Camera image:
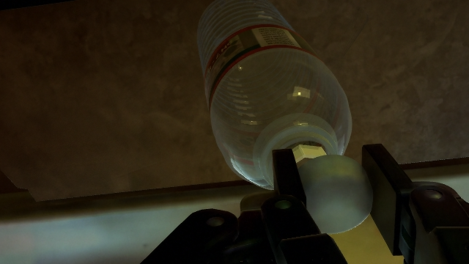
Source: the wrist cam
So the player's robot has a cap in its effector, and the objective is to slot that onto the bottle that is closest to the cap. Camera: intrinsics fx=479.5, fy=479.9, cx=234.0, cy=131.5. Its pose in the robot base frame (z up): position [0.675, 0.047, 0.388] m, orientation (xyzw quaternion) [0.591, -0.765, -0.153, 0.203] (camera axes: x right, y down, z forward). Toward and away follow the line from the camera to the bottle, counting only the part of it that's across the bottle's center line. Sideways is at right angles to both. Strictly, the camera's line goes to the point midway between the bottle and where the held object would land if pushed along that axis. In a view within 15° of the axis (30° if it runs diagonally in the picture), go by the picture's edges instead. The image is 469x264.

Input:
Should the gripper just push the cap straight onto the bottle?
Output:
No. Tilt the cap's tail end 7° right, pivoting on its leading end. Move the cap 5 mm left. Then push it straight on.
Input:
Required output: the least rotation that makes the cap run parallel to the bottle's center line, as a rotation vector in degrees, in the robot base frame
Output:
[7, 1, 0]
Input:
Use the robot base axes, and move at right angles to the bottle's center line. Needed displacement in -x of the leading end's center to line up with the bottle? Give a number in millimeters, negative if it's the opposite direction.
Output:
3
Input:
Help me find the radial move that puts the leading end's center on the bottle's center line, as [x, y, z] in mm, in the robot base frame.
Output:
[-2.6, 4.8, 0.0]
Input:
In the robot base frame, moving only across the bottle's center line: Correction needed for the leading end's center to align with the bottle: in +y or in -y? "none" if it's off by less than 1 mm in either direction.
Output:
+y
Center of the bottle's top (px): (308, 179)
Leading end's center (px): (328, 186)
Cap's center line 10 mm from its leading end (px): (333, 204)
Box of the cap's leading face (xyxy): [288, 154, 368, 216]
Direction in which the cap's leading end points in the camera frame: [-0.01, -0.52, 0.85]
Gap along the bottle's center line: 10 mm
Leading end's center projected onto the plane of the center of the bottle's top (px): (319, 170)
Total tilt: 7°
